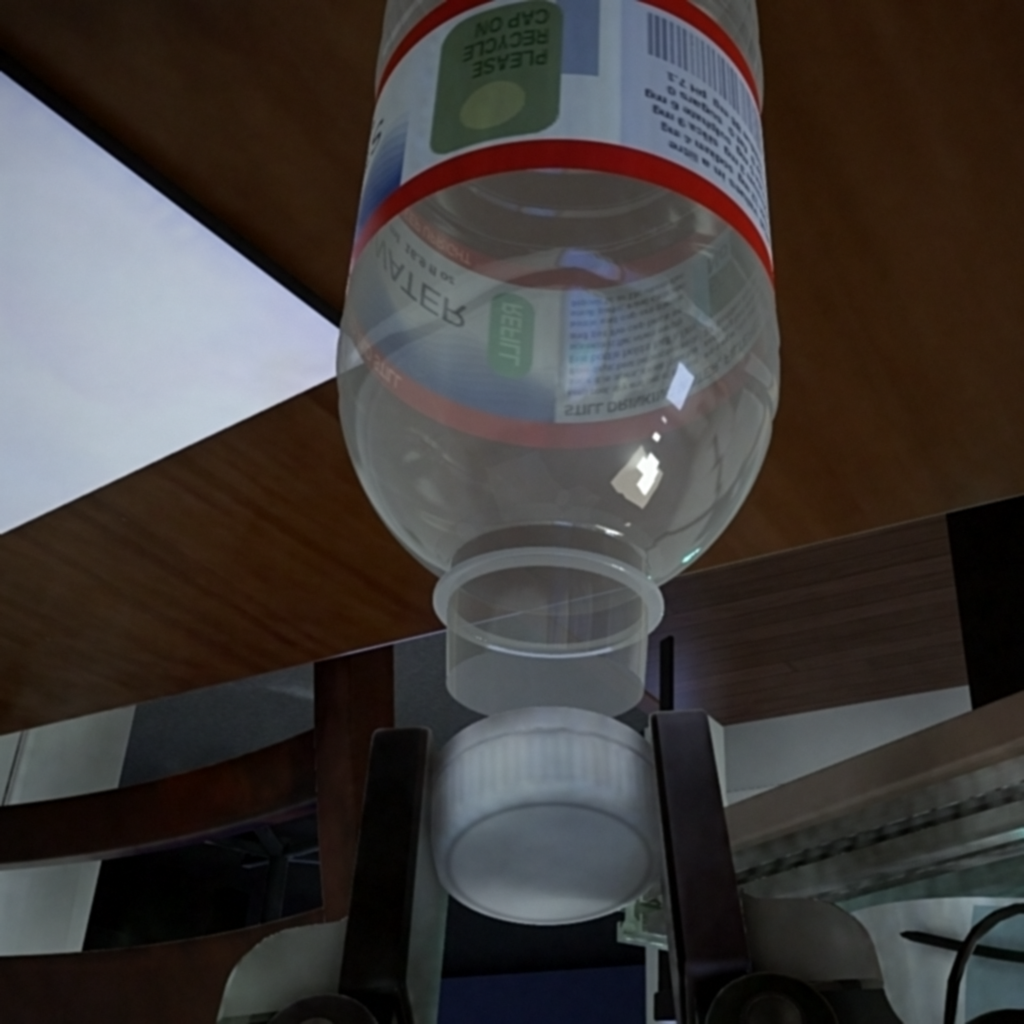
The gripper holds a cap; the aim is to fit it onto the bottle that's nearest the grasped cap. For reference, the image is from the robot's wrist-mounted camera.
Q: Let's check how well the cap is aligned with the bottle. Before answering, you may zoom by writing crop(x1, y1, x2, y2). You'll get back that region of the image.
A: crop(320, 510, 700, 890)
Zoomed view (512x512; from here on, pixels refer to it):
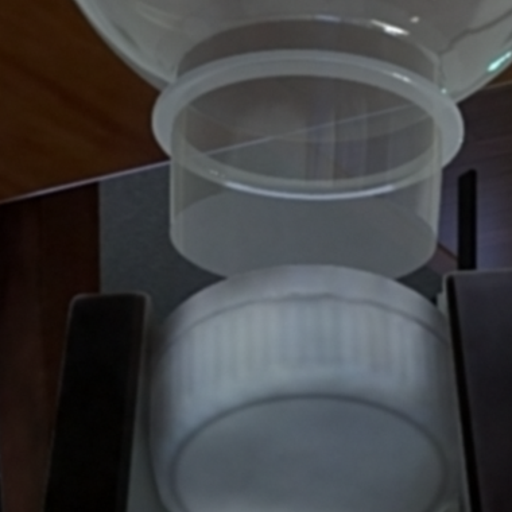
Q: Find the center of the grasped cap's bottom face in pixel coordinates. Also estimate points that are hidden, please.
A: (304, 366)
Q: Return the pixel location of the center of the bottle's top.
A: (302, 241)
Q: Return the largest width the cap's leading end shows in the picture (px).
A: 316
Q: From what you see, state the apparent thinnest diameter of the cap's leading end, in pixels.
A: 195
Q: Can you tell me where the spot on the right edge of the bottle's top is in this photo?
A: (438, 246)
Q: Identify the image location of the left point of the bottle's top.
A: (167, 235)
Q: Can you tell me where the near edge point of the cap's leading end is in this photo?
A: (305, 262)
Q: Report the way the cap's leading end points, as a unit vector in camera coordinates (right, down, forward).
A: [-0.01, -0.65, 0.76]
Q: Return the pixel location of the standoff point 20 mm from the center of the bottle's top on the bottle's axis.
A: (294, 458)
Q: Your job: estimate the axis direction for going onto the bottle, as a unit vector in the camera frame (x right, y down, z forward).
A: [0.05, -0.86, 0.51]
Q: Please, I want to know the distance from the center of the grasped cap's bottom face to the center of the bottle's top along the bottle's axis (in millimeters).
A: 10.3
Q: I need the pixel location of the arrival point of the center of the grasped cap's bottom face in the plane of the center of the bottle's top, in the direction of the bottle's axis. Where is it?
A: (308, 261)
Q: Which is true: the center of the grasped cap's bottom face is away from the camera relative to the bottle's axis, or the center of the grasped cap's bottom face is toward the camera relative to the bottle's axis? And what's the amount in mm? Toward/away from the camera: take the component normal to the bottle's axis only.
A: 4.8 mm away
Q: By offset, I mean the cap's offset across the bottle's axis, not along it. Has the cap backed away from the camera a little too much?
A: Yes
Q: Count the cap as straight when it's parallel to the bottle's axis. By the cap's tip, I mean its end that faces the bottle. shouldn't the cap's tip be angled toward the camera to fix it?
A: yes
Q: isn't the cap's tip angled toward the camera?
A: no
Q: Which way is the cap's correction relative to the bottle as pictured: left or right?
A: Left
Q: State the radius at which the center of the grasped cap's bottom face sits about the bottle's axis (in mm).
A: 4.8
